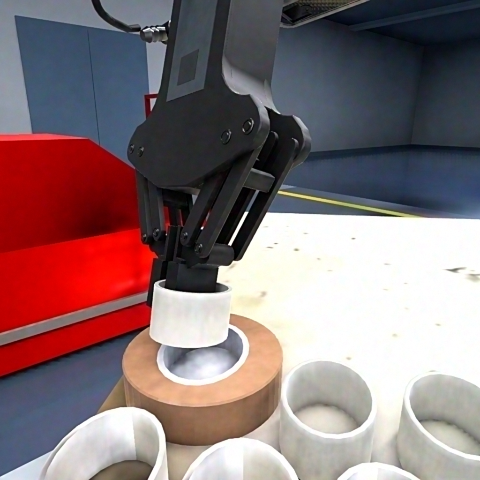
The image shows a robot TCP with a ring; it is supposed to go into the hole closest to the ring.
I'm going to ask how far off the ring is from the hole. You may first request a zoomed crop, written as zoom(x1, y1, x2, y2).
zoom(100, 260, 280, 440)
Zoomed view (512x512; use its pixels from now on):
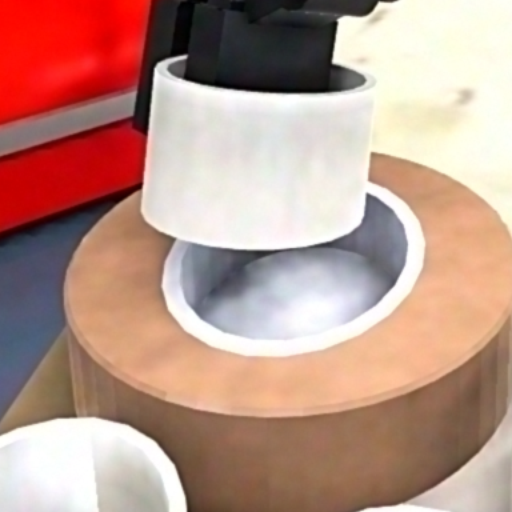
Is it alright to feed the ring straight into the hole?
Not yet. Tilt the ring's top 8° left and 15° toward the camera, pivoting on its leading end. Shift the ring 5.1 mm right and 2.5 mm toward the camera. Then guide it straight in.
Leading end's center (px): (255, 209)
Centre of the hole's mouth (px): (296, 252)
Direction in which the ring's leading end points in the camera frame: [-0.10, 0.99, 0.03]
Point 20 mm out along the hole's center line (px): (292, 111)
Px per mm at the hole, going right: 7.8
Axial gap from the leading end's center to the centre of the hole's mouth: 5.1 mm
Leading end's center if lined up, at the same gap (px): (295, 217)
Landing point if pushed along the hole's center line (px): (256, 243)
